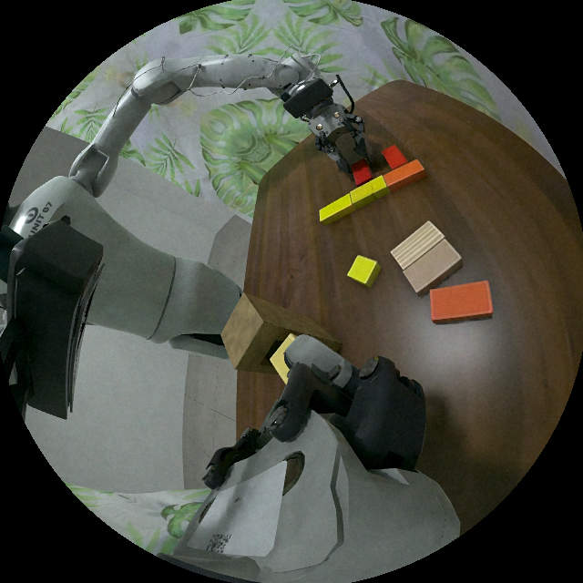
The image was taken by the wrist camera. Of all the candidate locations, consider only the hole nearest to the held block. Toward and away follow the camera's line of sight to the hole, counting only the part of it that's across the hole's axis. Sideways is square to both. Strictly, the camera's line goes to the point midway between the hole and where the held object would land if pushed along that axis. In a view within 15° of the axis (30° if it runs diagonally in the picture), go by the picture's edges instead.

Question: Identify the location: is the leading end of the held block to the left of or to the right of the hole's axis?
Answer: right
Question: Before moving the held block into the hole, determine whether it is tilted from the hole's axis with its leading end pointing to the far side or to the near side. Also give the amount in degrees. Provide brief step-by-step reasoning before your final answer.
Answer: If it were straight, the held block would be seen about 51° from end-on
It's seen about 49° from end-on
Its tail end leans 51 - 49 = 2° to the near side, so its leading end points to the far side
=> 2 degrees to the far side
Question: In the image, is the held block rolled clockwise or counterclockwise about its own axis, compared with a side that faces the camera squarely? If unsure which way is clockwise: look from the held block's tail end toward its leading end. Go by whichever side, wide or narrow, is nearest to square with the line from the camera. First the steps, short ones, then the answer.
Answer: Across its leading end, its midline runs from [274, 361] to [295, 335]
Square to the camera, that would run from [271, 358] to [299, 338]
So it's rolled about 21° counterclockwise
=> counterclockwise
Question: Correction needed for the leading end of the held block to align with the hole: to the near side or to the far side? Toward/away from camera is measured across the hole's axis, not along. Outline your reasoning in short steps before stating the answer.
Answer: Leading end at [285, 348], hole at [273, 353]
Gap along the axis ≈ 11.0 mm
Pushed straight in, it lands at [279, 340]
Its miss has a component of 7.6 px to the near side
Scale that way ≈ 0.73 px/mm
Offset = 7.6 / 0.73 = 10.4 mm
=> far side
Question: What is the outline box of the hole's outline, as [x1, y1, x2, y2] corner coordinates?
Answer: [259, 339, 288, 366]
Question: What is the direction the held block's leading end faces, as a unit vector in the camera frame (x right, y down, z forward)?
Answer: [-0.47, -0.40, 0.78]
